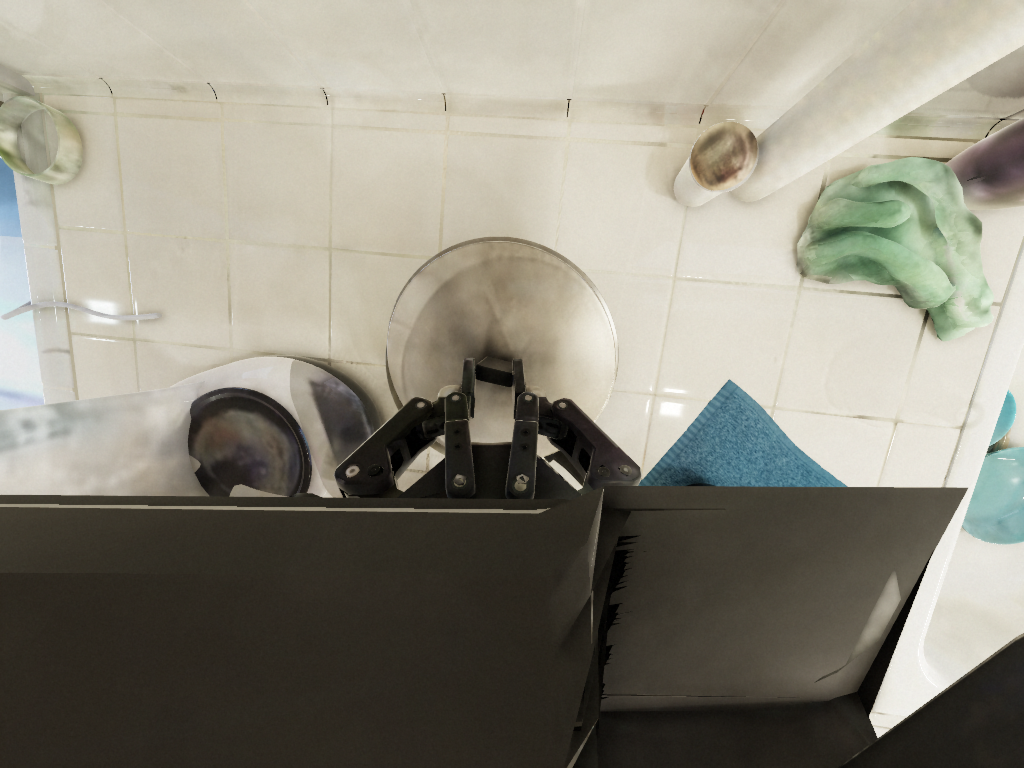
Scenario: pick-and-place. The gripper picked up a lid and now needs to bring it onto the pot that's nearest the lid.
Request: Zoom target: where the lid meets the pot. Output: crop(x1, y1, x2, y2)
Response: crop(290, 120, 760, 590)
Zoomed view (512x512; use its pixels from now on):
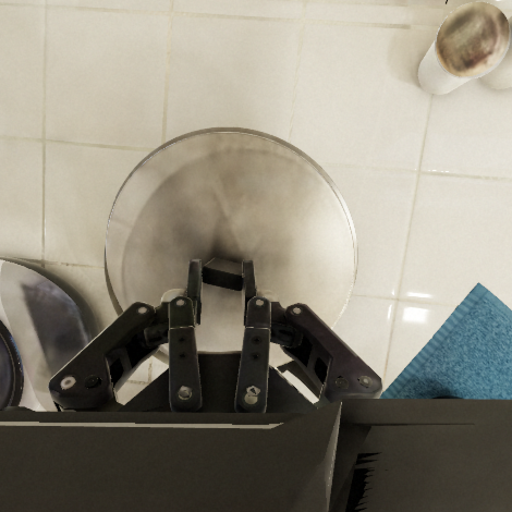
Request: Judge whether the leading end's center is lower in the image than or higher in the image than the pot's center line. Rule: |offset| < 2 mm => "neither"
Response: higher
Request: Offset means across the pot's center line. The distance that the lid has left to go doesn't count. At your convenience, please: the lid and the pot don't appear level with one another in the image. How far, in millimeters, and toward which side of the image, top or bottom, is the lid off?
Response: Toward the top, 5.2 mm
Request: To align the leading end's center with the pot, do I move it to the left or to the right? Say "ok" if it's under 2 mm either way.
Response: left
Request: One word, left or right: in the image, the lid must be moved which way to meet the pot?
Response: left
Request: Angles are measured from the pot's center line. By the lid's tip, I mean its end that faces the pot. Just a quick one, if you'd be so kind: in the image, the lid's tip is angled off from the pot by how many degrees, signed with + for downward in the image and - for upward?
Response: -9.9°
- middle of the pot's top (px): (213, 268)
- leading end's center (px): (229, 263)
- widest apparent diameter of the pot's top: 230 px
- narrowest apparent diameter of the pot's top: 224 px
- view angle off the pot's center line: 10.8°
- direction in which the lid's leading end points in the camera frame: [0.07, -0.32, 0.95]
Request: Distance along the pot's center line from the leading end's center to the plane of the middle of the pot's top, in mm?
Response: Unclear from nearly end-on: probably 3 to 31 mm. A side view would settle it.
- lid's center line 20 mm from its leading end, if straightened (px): (225, 266)
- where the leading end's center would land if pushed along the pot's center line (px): (232, 261)
